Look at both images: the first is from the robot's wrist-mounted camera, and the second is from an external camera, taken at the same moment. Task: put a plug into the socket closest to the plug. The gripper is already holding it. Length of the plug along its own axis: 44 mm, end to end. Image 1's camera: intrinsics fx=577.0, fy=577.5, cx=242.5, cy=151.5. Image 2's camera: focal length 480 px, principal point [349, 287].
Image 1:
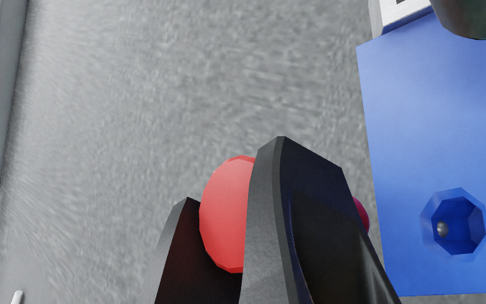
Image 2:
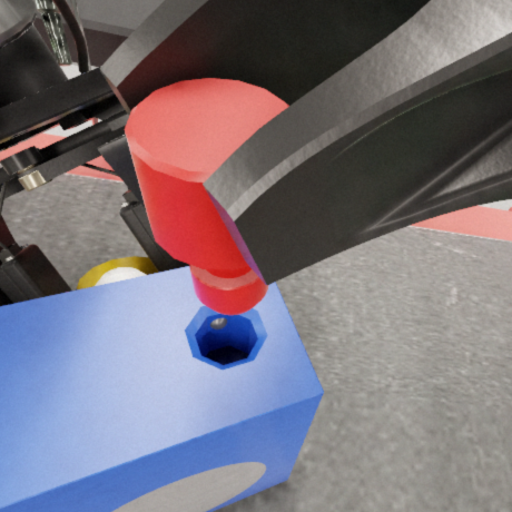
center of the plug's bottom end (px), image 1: [351, 224]
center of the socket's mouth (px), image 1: [453, 225]
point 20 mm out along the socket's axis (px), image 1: [414, 225]
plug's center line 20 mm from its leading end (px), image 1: [303, 219]
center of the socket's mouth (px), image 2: [226, 333]
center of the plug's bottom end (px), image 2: [232, 293]
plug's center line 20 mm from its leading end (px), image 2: [227, 231]
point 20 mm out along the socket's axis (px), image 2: [227, 295]
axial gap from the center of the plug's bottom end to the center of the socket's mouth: 35.6 mm
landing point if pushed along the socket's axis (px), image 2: [231, 362]
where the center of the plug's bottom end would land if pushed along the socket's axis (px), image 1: [425, 224]
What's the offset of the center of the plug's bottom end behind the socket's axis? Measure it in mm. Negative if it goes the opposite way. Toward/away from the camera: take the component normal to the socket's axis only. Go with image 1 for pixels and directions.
9.5
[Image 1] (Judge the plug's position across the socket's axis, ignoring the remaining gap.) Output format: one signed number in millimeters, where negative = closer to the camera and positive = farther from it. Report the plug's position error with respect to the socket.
9.5
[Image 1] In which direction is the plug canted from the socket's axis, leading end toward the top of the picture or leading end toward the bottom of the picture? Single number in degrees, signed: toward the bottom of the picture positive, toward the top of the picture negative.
3.3
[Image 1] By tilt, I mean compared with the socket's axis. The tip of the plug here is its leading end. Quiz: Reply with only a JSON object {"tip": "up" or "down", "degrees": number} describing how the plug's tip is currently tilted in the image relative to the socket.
{"tip": "down", "degrees": 3.3}
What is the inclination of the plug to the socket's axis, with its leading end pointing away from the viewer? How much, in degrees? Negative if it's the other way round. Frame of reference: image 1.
4.0
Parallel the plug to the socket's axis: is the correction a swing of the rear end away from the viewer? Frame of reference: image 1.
yes
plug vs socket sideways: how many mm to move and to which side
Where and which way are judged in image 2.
1.4 mm, left
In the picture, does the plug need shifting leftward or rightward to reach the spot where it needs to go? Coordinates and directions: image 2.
It needs shifting leftward.
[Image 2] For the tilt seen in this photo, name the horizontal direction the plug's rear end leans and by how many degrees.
Left, 4.0°
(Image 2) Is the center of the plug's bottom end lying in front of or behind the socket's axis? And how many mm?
9.4 mm in front
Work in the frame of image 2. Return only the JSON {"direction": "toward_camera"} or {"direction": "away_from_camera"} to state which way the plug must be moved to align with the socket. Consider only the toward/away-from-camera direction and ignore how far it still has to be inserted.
{"direction": "away_from_camera"}
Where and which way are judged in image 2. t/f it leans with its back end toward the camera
false
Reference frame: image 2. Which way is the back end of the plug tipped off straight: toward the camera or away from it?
The back end is tipped away from the camera.
